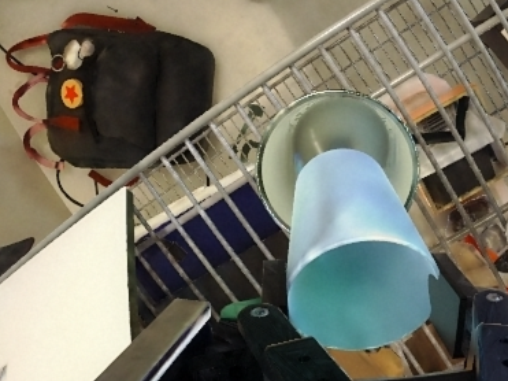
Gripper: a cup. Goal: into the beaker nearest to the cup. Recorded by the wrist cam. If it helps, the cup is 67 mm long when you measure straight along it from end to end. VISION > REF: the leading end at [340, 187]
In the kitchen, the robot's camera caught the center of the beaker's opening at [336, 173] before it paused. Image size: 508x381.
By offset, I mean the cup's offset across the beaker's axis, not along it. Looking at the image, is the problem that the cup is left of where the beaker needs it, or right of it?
It's right of it.

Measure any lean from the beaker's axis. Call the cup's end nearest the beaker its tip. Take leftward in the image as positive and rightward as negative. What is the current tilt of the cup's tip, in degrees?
10°

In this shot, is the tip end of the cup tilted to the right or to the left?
It's tilted to the left.

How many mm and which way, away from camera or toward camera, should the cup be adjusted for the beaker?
4.2 mm toward the camera.

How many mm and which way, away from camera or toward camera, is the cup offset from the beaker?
4.2 mm away from the camera.

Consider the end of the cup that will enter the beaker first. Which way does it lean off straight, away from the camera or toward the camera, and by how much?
Toward the camera, 15°

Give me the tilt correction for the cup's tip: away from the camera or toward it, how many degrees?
Away from the camera, 15°
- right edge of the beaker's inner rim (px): [416, 182]
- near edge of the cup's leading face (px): [347, 146]
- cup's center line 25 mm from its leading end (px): [348, 221]
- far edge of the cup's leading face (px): [334, 224]
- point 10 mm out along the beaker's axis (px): [336, 179]
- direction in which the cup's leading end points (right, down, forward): [-0.04, -0.54, 0.84]

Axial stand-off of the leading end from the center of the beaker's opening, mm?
Hard to tell from nearly end-on: roughly 0 to 22 mm. A look from the side would help.
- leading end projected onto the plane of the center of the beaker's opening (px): [341, 182]
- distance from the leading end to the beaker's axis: 4.9 mm
